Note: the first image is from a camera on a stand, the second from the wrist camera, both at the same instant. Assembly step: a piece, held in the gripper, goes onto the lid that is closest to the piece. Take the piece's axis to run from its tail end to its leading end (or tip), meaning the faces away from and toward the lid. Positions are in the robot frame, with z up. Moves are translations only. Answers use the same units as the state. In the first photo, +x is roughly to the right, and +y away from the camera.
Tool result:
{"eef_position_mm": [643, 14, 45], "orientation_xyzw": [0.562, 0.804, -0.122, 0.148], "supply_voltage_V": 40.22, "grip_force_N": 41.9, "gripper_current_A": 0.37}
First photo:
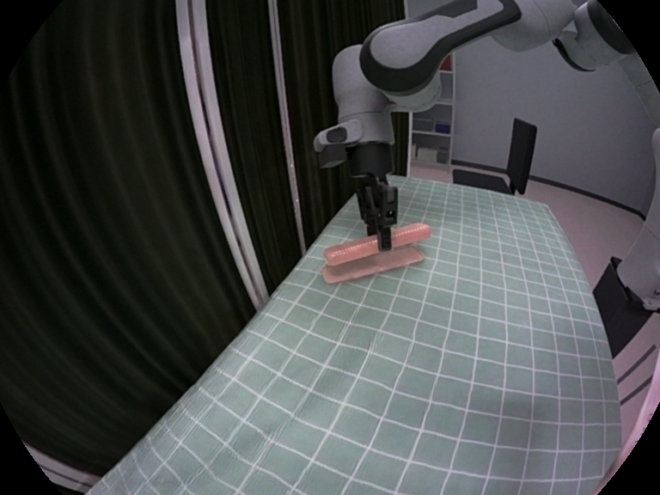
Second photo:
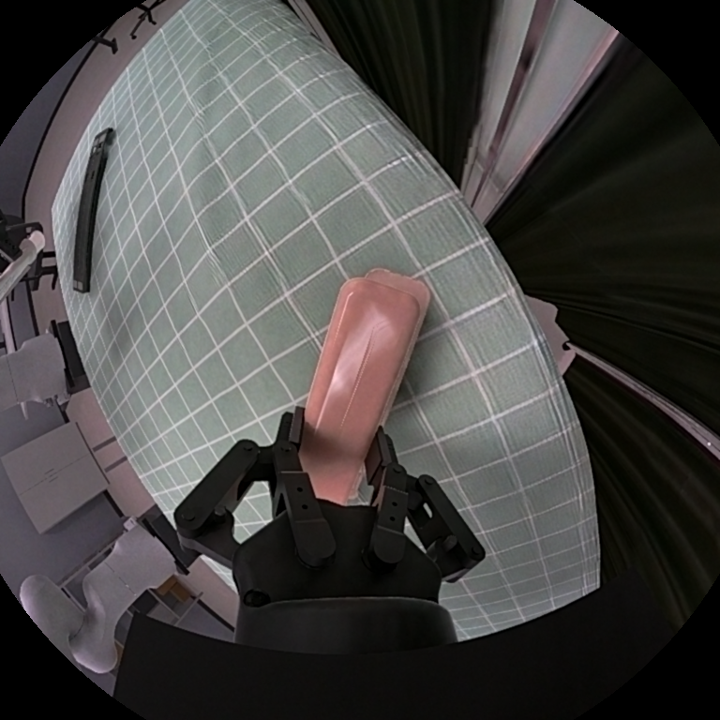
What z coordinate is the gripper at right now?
45 mm
